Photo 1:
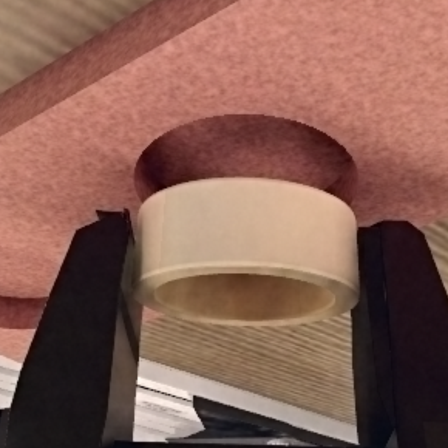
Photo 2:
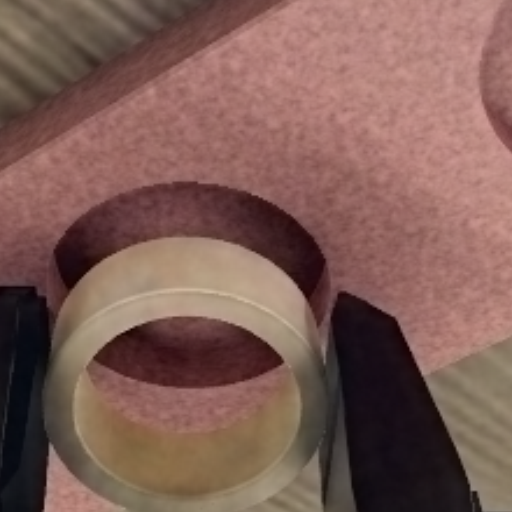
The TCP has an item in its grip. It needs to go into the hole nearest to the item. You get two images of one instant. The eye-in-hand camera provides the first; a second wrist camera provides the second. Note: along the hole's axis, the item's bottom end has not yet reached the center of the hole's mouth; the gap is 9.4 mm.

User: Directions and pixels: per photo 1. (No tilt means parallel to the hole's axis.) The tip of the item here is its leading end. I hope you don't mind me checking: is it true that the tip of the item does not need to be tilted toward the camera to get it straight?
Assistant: Yes

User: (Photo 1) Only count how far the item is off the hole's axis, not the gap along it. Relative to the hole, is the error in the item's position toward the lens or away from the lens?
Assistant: Toward the lens

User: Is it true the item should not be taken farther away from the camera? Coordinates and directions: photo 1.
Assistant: No

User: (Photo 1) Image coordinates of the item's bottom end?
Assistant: (246, 219)

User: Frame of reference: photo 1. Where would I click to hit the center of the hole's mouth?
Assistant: (246, 186)

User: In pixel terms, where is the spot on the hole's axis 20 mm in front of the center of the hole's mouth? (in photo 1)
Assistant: (245, 278)

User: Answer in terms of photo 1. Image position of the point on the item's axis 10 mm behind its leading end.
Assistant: (245, 271)

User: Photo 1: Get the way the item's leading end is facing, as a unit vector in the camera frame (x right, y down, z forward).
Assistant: [0.03, -0.86, 0.50]

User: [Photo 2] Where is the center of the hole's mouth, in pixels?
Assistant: (189, 293)

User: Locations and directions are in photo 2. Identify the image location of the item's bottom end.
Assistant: (187, 349)

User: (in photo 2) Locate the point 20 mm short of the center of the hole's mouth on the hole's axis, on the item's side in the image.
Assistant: (186, 390)

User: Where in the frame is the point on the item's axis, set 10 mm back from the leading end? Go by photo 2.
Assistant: (187, 390)

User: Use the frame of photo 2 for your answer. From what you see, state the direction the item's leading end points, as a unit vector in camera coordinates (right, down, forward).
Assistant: [-0.06, -0.45, 0.89]

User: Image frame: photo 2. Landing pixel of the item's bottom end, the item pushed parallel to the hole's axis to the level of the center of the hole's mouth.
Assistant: (188, 306)

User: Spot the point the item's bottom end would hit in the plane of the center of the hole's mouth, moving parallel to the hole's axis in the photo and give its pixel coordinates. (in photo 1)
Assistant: (246, 178)

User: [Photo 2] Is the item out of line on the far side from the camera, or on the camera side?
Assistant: On the far side from the camera, 3 mm.

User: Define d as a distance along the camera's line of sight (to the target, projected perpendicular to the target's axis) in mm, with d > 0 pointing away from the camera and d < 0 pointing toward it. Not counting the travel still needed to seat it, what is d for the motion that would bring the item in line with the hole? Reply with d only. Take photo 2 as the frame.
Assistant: -3
